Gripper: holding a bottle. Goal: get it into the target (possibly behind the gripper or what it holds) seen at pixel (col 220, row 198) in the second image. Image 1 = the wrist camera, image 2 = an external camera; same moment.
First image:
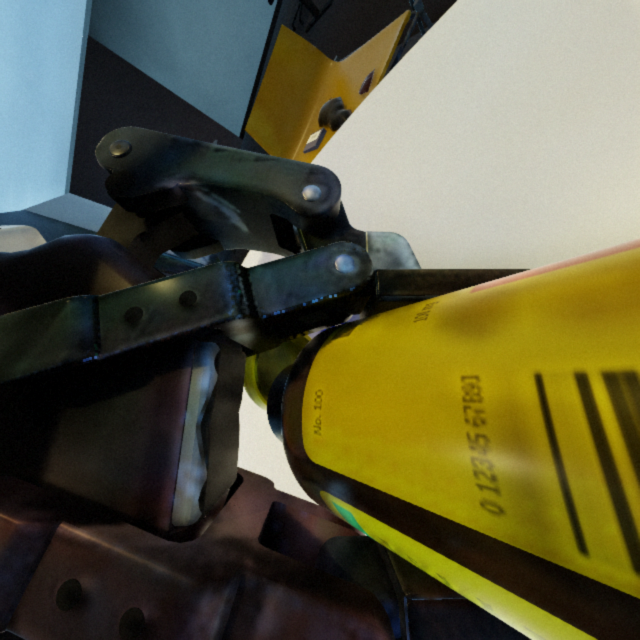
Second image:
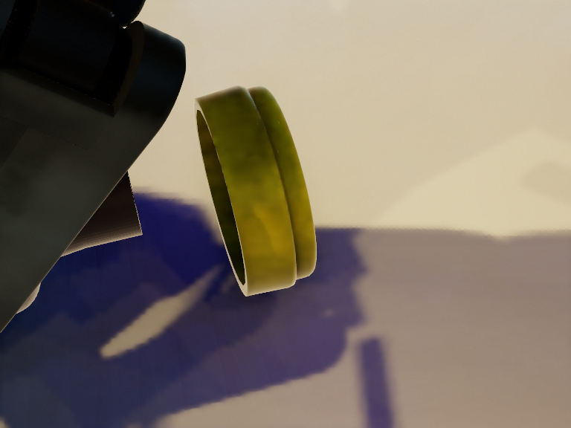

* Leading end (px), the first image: (303, 402)
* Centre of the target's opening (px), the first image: (292, 368)
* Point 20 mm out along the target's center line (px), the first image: (319, 364)
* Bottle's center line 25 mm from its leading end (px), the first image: (351, 407)
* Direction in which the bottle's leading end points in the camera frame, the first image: [-0.63, 0.22, 0.75]
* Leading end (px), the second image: (124, 159)
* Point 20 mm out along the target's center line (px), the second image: (117, 224)
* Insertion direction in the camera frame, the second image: [0.96, -0.25, 0.15]
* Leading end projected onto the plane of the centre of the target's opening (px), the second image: (200, 140)
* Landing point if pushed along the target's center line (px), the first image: (282, 401)

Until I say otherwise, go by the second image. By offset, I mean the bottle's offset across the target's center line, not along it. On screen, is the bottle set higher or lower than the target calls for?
higher

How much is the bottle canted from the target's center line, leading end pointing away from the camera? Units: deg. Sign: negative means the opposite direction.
-0.8

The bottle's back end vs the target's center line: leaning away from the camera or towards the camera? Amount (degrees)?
0.8° away

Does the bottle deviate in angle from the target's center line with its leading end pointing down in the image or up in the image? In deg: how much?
1.5° down

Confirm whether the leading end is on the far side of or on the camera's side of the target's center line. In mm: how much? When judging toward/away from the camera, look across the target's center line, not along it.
9 mm to the far side

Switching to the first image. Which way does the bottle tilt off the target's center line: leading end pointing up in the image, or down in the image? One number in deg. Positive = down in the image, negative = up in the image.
-1.5

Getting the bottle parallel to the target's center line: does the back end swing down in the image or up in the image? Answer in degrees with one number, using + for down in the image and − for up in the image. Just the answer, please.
-1.5

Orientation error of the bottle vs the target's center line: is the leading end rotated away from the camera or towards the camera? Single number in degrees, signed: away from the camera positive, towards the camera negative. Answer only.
+0.8
